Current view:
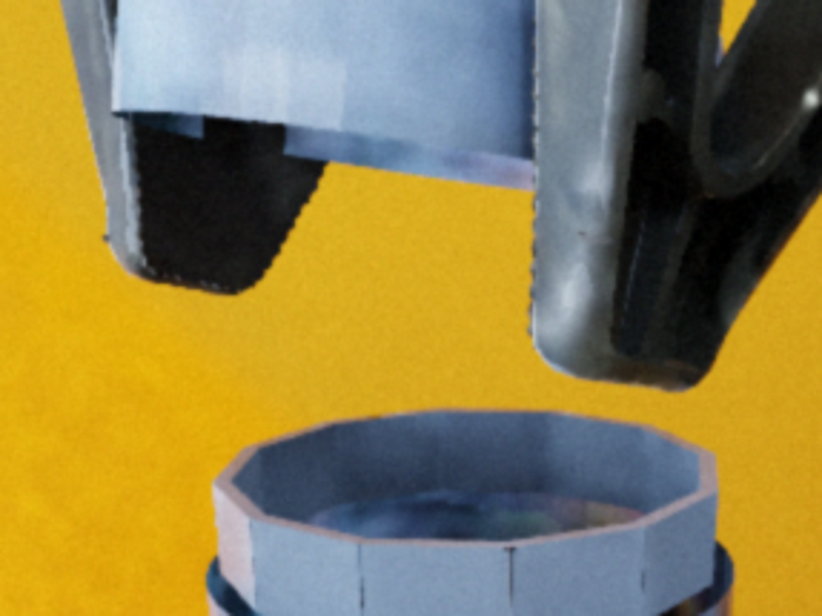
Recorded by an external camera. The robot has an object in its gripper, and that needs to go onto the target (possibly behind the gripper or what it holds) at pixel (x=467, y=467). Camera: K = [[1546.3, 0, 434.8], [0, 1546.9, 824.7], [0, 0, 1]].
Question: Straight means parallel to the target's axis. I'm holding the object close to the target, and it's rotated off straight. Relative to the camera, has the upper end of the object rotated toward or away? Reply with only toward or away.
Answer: away
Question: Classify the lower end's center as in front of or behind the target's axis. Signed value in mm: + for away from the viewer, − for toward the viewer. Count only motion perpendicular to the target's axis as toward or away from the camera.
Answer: -1.4
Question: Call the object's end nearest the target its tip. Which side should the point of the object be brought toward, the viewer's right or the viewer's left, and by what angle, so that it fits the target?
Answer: The viewer's right, 9.3°
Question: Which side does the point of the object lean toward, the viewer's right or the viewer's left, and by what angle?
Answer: The viewer's left, 9.3°
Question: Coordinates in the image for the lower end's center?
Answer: (415,163)
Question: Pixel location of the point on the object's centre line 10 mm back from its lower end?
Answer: (433,16)
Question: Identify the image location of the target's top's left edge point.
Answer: (216,473)
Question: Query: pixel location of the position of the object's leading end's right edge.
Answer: (709,208)
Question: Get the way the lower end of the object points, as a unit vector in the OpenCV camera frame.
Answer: [-0.14, 0.93, 0.34]
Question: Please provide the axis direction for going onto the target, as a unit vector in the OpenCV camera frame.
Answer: [0.02, 0.88, 0.48]
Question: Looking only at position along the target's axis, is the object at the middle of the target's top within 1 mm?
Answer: no
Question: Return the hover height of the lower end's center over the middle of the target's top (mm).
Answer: 23.8
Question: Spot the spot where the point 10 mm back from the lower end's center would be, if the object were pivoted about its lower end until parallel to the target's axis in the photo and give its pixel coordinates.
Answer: (411,14)
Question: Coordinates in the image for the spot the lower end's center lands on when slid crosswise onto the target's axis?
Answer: (463,160)
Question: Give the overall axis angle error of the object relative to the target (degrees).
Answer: 12.6
